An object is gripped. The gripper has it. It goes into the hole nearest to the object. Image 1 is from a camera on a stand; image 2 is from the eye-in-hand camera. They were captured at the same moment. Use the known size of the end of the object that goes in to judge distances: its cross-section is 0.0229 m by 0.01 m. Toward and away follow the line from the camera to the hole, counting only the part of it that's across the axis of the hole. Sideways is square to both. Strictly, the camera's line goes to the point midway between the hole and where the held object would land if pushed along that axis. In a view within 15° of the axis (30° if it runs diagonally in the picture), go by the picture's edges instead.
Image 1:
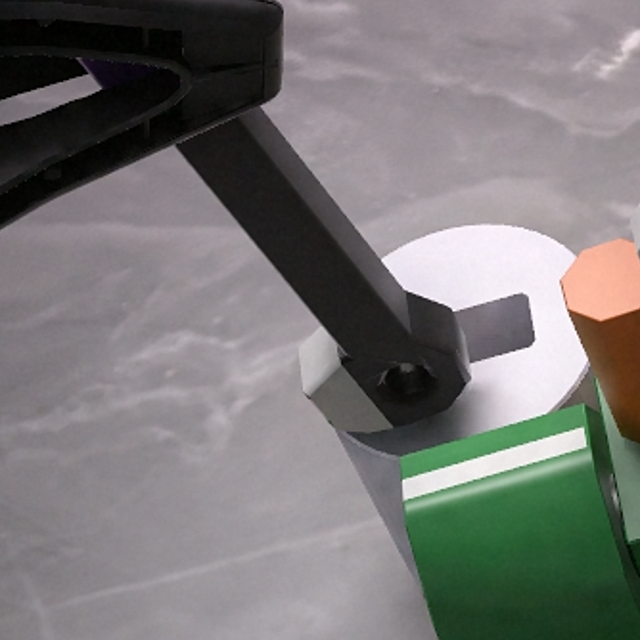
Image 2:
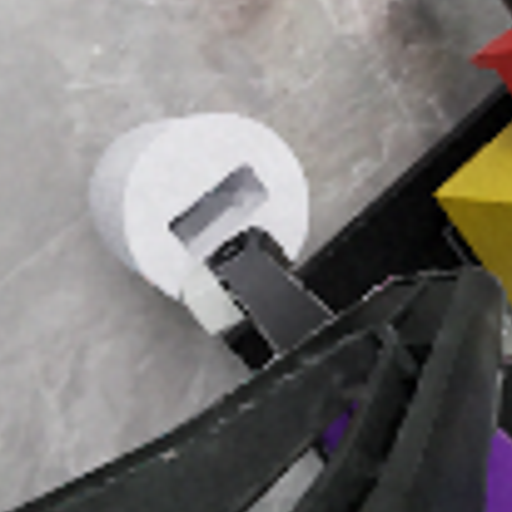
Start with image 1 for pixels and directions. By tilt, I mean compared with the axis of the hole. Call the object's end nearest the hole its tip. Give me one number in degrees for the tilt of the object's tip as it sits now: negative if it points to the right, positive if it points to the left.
-9°
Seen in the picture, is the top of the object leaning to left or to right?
left
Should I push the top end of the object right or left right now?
Right
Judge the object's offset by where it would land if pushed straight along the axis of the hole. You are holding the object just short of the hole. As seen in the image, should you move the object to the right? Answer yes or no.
Yes
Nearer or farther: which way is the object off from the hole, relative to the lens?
Nearer
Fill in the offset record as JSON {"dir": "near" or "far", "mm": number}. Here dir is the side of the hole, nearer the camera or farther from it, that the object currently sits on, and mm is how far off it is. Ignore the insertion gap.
{"dir": "near", "mm": 8.6}
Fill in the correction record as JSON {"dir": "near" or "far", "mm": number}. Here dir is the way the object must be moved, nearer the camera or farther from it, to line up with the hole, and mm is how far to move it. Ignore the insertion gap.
{"dir": "far", "mm": 8.6}
